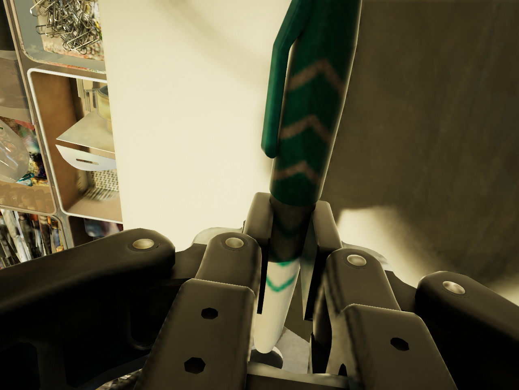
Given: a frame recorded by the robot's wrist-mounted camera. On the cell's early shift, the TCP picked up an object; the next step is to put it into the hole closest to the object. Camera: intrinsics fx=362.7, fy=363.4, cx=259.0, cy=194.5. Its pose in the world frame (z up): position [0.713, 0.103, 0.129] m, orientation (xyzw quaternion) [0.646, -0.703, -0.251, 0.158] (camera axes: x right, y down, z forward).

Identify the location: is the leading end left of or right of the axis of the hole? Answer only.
Right

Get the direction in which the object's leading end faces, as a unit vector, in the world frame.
[-0.97, 0.22, -0.03]

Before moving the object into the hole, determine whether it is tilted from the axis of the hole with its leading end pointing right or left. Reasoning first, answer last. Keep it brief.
Leading end at (263, 344)
50 mm back along its center line: (279, 266)
If it were straight, that would be at (248, 261)
The difference has a component of 28.8 px right
At about 2.77 px/mm, that's 28.8 / 2.77 = 10.4 mm
Its rear end leans asin(10.4 / 50) = 12° that way, so its leading end points left
=> Left

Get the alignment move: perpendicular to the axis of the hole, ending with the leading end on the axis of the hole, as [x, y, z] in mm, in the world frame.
[0.0, 0.3, 6.6]

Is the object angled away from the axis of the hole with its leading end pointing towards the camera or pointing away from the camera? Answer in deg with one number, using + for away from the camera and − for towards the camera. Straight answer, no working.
5

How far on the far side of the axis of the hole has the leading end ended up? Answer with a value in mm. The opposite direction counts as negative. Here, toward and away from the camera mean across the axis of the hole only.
6.3

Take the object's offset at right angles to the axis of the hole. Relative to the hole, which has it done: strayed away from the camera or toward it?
away
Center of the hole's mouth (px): (262, 361)
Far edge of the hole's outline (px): (259, 343)
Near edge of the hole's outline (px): (265, 381)
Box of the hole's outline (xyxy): [241, 343, 283, 382]
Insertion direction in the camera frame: [0.12, 0.83, 0.55]
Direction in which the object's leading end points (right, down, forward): [-0.10, 0.80, 0.59]
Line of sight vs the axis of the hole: 32°
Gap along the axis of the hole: 2.3 mm
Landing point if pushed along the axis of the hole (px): (264, 347)
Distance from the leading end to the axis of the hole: 6.6 mm
